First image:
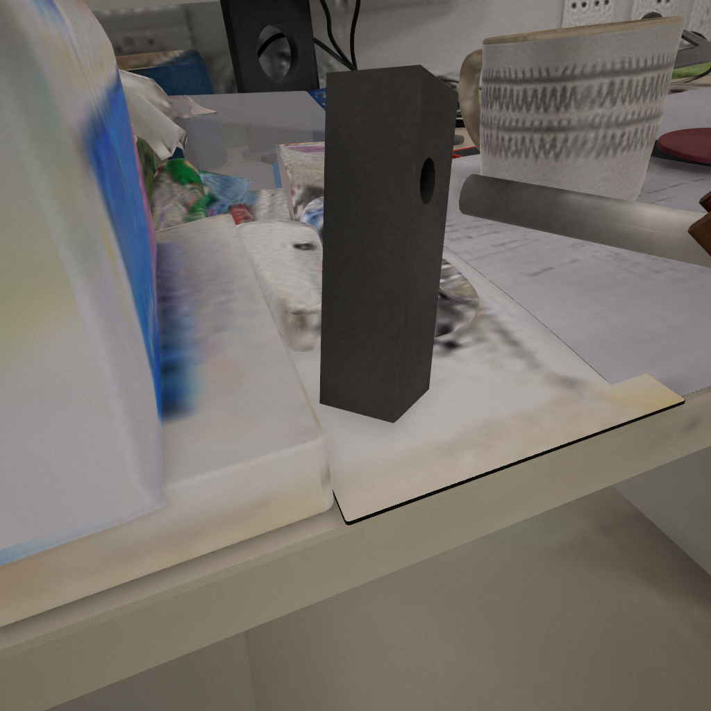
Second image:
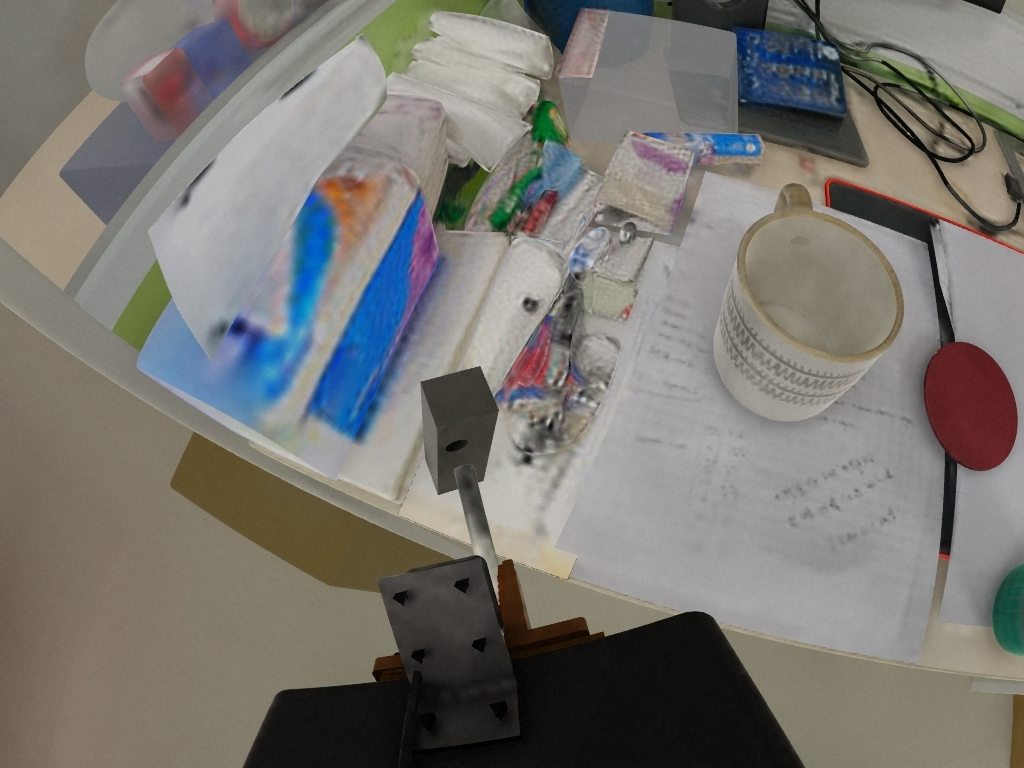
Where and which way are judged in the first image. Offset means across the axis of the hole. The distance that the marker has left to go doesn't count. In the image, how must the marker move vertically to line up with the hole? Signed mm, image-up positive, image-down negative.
+2 mm

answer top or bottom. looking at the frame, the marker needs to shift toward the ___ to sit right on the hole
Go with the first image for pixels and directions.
top

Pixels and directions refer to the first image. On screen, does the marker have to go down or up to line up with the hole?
Up

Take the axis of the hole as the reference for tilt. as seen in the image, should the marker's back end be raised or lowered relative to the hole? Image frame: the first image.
it should be raised.

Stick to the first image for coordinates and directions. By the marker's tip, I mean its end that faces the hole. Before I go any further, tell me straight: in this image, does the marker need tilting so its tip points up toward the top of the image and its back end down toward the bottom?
No

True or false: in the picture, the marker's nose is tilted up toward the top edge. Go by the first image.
True

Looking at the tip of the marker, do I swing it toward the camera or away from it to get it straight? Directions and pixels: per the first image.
Toward

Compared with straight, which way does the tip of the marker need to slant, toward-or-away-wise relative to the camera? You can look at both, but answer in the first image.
Toward the camera

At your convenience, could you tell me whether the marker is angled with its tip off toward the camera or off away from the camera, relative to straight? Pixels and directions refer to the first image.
Away
